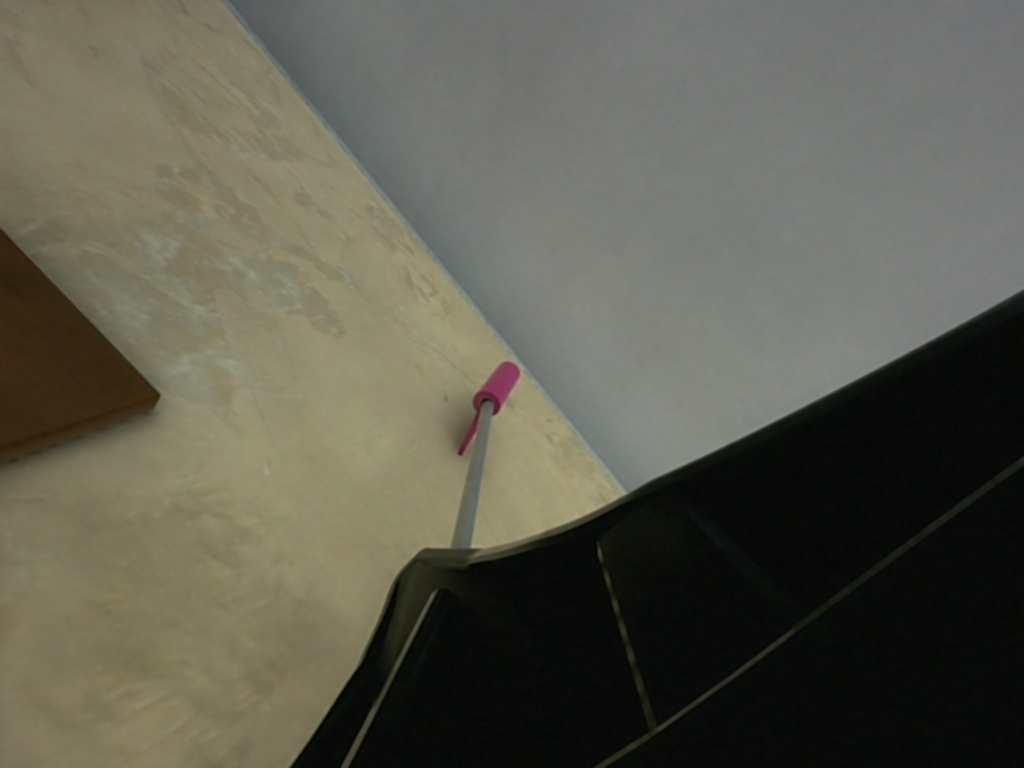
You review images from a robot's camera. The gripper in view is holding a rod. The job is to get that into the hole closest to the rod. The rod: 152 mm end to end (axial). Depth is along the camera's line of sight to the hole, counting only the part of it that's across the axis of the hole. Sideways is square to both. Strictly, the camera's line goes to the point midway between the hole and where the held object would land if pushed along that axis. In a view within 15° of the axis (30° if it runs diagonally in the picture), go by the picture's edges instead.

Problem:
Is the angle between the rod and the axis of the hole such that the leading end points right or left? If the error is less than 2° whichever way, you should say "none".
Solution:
Left

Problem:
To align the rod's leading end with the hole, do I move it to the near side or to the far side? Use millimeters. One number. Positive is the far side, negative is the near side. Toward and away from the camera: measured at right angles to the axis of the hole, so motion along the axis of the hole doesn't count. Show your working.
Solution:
Leading end at x=488, y=402, hole at x=486, y=404
Gap along the axis ≈ 2.4 mm
Pushed straight in, it lands at x=489, y=400
Its miss has a component of 5.4 px to the near side
Scale that way ≈ 1.45 px/mm
Offset = 5.4 / 1.45 = 3.7 mm
So: 3.7

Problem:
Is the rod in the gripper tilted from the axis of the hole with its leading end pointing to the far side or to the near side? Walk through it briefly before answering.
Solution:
Leading end at x=488, y=402
50 mm back along its center line: x=479, y=447
If it were straight, that would be at x=456, y=448
The difference has a component of 12.0 px to the near side
At about 1.72 px/mm, that's 12.0 / 1.72 = 7.0 mm
Its tail end leans asin(7.0 / 50) = 8° that way, so its leading end points to the far side
So: Far side

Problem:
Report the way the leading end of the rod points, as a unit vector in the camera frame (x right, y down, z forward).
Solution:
[0.02, -0.38, 0.93]

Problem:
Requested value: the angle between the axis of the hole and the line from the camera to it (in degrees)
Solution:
32

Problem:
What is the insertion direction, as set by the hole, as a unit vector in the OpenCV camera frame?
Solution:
[0.24, -0.39, 0.89]

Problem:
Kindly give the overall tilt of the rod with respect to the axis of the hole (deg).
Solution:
13
